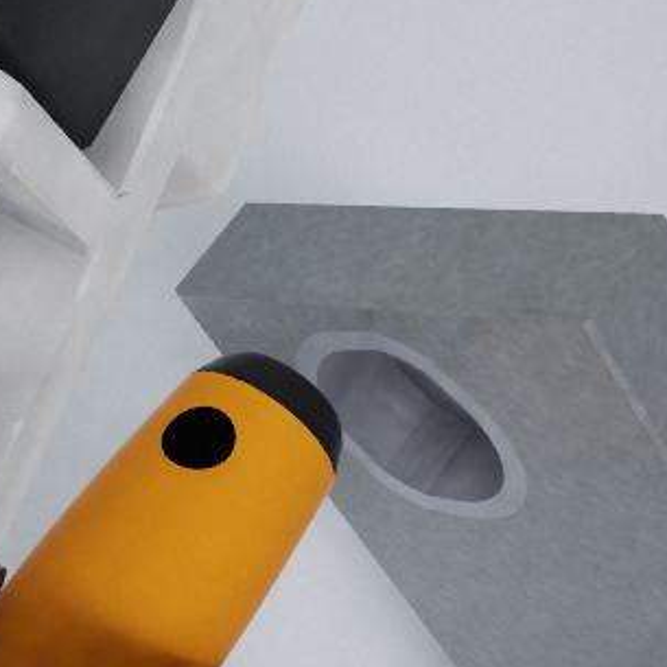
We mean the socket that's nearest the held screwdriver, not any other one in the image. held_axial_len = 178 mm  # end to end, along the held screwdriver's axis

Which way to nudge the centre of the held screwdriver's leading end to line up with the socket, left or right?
right
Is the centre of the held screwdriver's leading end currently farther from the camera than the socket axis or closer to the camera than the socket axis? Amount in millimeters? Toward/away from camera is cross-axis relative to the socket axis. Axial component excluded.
8.4 mm closer
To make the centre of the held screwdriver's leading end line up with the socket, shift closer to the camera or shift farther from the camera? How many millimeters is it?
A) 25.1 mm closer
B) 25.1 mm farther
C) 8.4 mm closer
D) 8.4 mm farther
D
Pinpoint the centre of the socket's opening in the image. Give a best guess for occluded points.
(409, 428)
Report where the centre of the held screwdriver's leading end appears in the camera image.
(285, 396)
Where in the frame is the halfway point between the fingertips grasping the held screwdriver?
(95, 666)
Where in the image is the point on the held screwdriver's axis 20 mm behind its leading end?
(194, 517)
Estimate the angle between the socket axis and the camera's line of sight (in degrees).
64.3
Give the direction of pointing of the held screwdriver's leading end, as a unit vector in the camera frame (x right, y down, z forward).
[0.52, -0.75, 0.41]
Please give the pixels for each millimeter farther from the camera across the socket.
3.4
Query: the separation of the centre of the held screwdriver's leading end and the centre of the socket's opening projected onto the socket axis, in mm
10.9
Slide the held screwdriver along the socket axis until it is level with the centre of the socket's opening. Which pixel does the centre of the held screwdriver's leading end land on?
(333, 334)
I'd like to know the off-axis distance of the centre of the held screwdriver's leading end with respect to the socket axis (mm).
17.1
